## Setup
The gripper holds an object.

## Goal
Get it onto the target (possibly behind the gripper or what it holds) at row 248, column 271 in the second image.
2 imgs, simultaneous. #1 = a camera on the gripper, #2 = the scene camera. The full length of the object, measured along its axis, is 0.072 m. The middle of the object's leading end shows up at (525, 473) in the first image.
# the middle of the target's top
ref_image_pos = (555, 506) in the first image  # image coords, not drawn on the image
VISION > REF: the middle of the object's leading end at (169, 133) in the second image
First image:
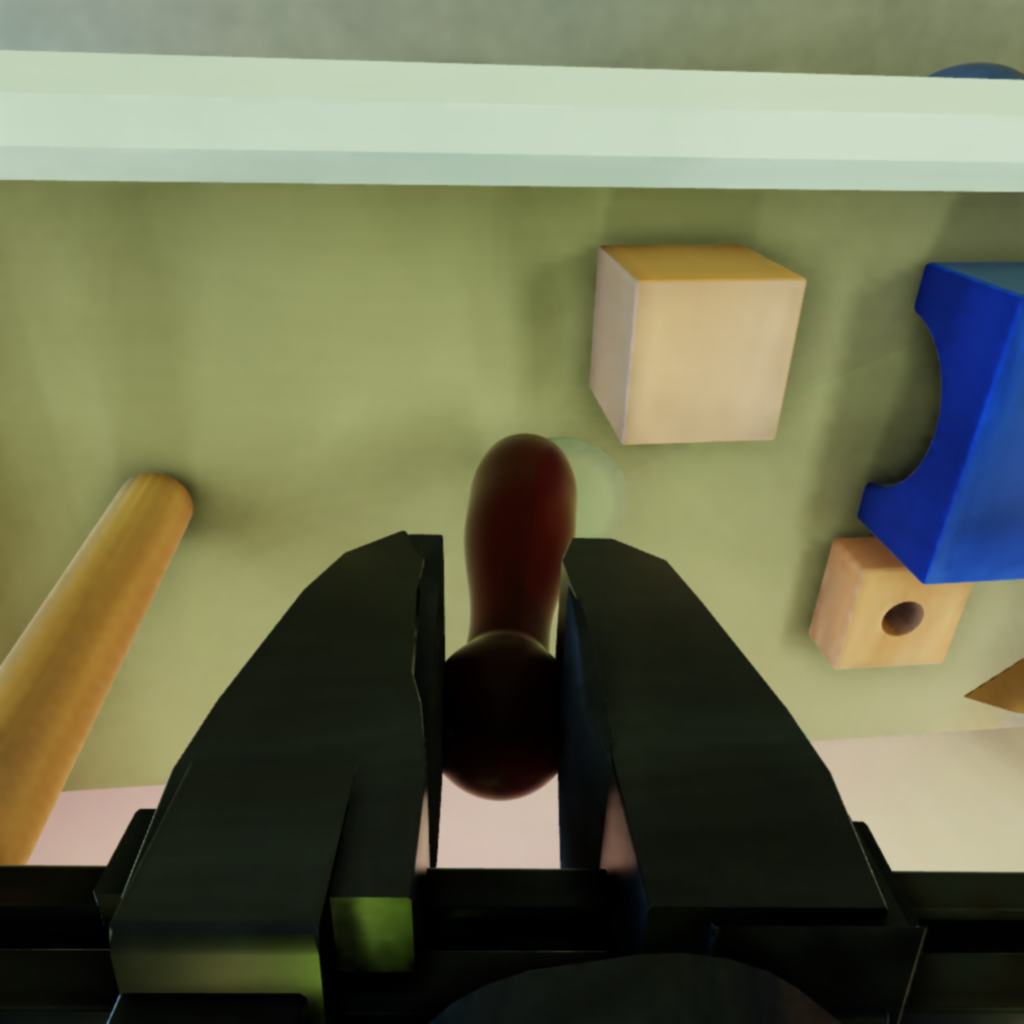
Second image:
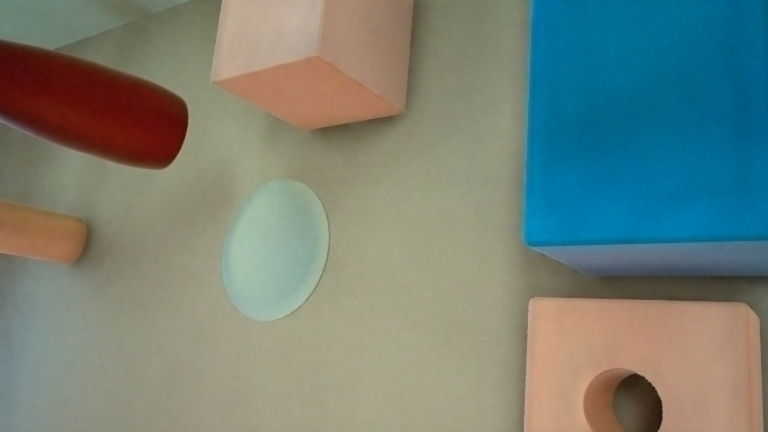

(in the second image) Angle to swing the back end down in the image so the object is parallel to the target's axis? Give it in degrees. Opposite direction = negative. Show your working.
Leading end at (169, 133)
30 mm back along its center line: (22, 86)
If it were straight, that would be at (34, 80)
The difference has a component of 7.8 px down in the image
At about 5.38 px/mm, that's 7.8 / 5.38 = 1.4 mm
Its back end leans asin(1.4 / 30) = 3° that way, so its leading end points up in the image
Answer: -3

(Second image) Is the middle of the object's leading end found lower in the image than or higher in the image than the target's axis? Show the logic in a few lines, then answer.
Leading end at (169, 133), target at (271, 248)
Gap along the axis ≈ 25.0 mm
Pushed straight on, it lands at (251, 166)
Its miss has a component of 71.4 px up in the image
Scale that way ≈ 4.1 px/mm
Offset = 71.4 / 4.1 = 17.4 mm
Answer: higher

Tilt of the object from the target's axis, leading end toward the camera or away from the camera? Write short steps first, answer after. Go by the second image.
If it were straight, the object would be seen about 57° from end-on
It's seen about 66° from end-on
Its back end leans 66 - 57 = 9° away from the camera, so its leading end points toward the camera
Answer: toward

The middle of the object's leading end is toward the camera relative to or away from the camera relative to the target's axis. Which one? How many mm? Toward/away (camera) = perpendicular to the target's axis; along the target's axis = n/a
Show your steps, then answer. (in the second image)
The second image: leading end at (169, 133), target at (271, 248)
The first image: leading end at (525, 473), target at (555, 506)
Let g be the gap along the axis, d the offset away from the second image's camera, and s the offset downward in the second image
s ≈ -17.4 mm
In the second image it looks 28.1 mm out along the axis: 0.71 g + 0.7 d + 0.06 s = 28.1
In the first image it looks -7.4 mm out along the axis: 0.51 g - 0.49 d + 0.71 s = -7.4
Solving: g = 25.2 mm, d = 16.1 mm
Answer: 16.1 mm away
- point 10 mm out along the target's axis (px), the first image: (562, 528)
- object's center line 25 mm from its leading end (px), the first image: (518, 544)
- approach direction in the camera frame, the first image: [-0.11, -0.49, 0.86]
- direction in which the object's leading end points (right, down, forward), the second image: [0.69, 0.21, 0.69]
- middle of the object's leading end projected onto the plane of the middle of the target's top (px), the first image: (511, 421)

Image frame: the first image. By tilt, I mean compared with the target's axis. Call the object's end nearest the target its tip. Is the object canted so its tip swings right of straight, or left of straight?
Right

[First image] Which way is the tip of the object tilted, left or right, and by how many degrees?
Right, 9 degrees
